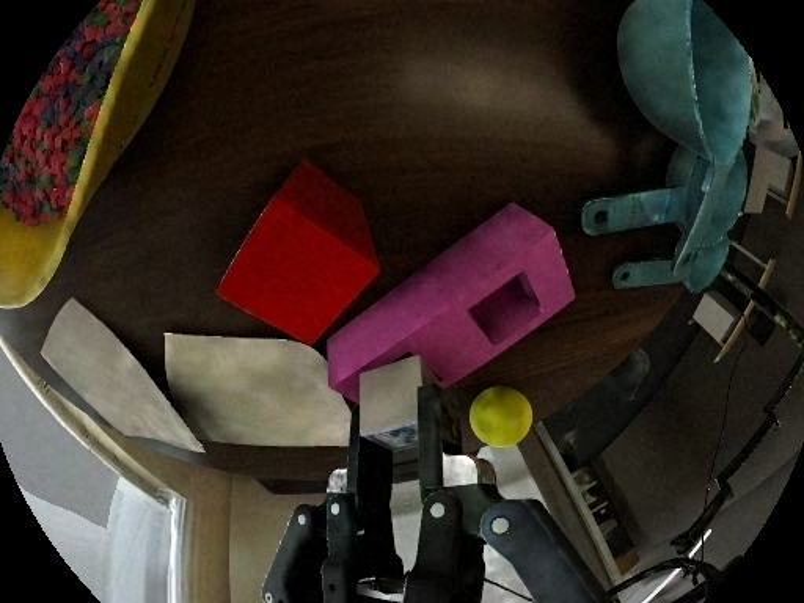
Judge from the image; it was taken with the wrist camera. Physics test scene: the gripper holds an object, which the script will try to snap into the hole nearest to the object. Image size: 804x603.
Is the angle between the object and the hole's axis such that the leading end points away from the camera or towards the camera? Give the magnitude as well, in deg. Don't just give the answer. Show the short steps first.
If it were straight, the object would be seen about 52° from end-on
It's seen about 59° from end-on
Its rear end leans 59 - 52 = 7° away from the camera, so its leading end points towards the camera
Answer: Towards, 7°
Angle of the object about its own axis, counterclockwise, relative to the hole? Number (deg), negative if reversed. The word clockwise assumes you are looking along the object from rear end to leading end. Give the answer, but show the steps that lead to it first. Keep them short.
Across its leading end, its midline runs from (375, 387) to (431, 369)
Matched to the hole, that would run from (378, 389) to (428, 367)
So it's rolled about 10° clockwise
Answer: -10
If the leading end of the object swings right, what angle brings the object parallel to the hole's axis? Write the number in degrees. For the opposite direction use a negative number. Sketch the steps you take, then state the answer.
Leading end at (402, 378)
20 mm back along its center line: (407, 420)
If it were straight, that would be at (413, 416)
The difference has a component of 6.4 px left
At about 2.51 px/mm, that's 6.4 / 2.51 = 2.5 mm
Its rear end leans asin(2.5 / 20) = 7° that way, so its leading end points right
Answer: -7
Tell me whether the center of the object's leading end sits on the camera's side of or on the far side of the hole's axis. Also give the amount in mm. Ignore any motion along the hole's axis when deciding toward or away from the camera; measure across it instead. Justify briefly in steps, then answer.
Leading end at (402, 378), hole at (402, 382)
Gap along the axis ≈ 3.1 mm
Pushed straight in, it lands at (401, 373)
Its miss has a component of 8.9 px towards the camera
Scale that way ≈ 1.35 px/mm
Offset = 8.9 / 1.35 = 6.6 mm
Answer: Camera's side, 6.6 mm
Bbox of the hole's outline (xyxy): [357, 350, 444, 407]
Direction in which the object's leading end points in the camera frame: [-0.09, -0.69, 0.72]
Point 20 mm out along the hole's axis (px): (412, 418)
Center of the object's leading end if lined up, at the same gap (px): (403, 387)
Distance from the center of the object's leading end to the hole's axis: 6.6 mm
